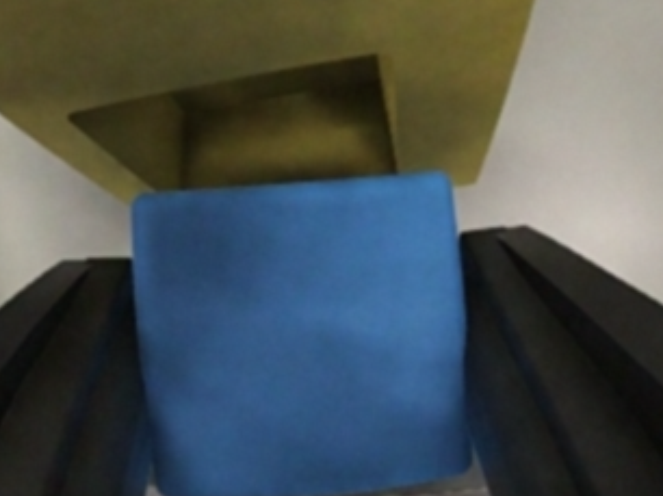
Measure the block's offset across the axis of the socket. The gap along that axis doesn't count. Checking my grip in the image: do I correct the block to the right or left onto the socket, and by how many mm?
Left, 4.6 mm

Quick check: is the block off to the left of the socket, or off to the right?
It's off to the right.

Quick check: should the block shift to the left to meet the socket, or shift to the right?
It should shift to the left.

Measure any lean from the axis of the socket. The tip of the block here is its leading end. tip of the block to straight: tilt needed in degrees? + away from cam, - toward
+13°

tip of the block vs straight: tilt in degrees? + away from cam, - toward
-13°

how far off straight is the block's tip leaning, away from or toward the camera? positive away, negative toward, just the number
-13°
